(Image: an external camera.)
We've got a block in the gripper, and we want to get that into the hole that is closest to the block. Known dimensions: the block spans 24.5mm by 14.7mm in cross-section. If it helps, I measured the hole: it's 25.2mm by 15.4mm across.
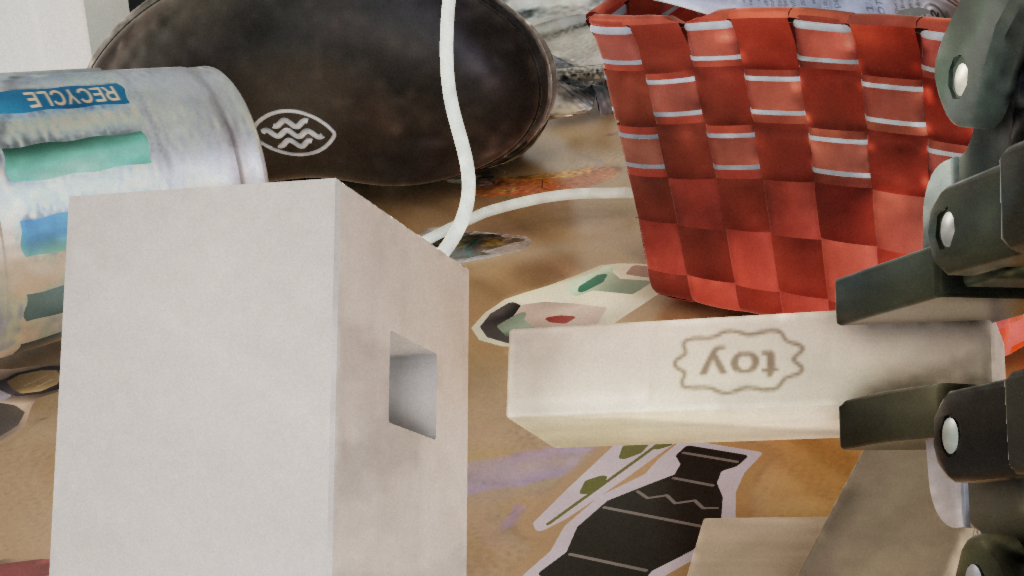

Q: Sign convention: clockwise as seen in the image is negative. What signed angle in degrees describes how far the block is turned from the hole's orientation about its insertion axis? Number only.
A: -5.1

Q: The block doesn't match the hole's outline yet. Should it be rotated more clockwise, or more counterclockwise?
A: It should be rotated more counterclockwise.

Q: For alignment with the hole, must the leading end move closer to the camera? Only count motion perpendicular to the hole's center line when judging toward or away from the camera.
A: no

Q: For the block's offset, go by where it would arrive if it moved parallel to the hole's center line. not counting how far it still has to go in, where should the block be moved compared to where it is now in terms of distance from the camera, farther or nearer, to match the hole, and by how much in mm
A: farther, 6 mm

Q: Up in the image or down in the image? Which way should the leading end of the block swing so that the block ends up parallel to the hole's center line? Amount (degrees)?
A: 0.6° up

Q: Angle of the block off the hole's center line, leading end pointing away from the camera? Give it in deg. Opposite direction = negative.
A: 3.7

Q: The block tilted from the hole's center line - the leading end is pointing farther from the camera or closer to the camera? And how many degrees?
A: 3.7° farther

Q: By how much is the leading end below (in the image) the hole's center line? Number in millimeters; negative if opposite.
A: 1

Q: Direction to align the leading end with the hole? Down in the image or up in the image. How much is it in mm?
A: 1 mm up

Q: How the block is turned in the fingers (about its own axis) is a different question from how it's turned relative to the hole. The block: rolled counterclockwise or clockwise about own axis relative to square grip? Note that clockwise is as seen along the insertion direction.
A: clockwise

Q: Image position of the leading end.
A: (531, 390)

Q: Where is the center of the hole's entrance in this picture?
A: (413, 386)

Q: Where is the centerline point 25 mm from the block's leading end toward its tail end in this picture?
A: (679, 383)

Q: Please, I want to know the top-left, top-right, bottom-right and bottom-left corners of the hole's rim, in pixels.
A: (390, 330), (436, 354), (435, 440), (388, 422)

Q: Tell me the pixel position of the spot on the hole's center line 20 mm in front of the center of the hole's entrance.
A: (526, 382)

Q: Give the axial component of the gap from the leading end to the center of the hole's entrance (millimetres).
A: 22

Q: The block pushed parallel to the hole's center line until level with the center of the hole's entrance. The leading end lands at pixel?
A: (401, 395)
